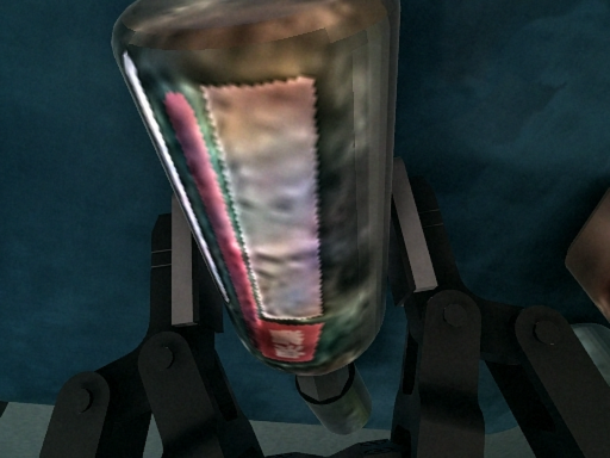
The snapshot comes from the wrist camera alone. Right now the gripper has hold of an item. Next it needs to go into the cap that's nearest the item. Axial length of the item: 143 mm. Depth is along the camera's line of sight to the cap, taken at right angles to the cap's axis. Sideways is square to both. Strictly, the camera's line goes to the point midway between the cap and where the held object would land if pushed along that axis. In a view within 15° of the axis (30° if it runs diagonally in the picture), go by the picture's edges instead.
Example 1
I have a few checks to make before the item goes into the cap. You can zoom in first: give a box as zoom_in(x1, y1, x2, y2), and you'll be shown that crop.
zoom_in(170, 258, 370, 458)
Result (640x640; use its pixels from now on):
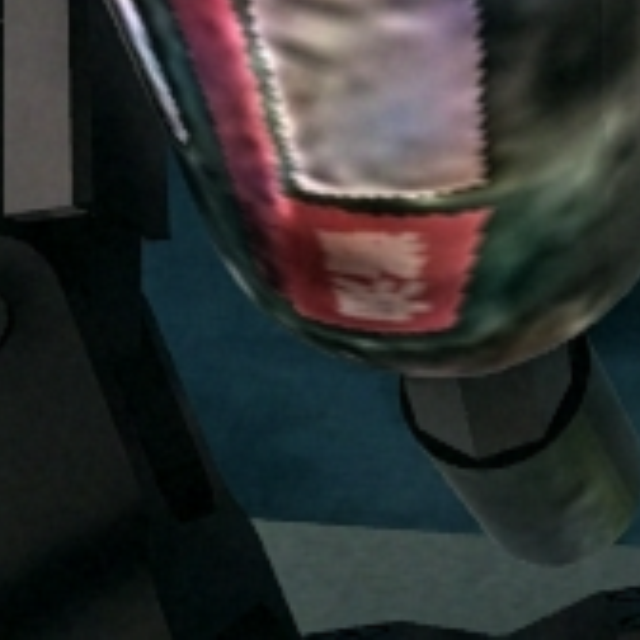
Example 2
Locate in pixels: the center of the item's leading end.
(485, 373)
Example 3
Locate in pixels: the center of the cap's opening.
(492, 369)
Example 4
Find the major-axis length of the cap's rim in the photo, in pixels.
177
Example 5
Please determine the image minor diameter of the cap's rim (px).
153
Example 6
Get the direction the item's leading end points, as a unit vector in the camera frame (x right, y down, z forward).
[0.11, 0.71, 0.69]
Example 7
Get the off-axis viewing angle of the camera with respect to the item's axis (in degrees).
25.6
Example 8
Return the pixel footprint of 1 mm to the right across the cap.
7.4
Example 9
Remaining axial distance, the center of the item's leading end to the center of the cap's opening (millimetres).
6 mm
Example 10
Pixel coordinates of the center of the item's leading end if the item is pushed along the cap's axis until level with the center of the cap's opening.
(498, 393)
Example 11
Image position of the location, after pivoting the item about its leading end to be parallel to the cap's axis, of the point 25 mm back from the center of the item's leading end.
(421, 272)
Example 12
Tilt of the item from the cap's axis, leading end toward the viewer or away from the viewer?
away
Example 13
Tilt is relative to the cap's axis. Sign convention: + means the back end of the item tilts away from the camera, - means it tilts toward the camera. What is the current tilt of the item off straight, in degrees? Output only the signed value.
-9.1
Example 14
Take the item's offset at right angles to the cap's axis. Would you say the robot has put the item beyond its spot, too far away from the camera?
No
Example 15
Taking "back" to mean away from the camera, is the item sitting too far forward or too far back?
too far forward
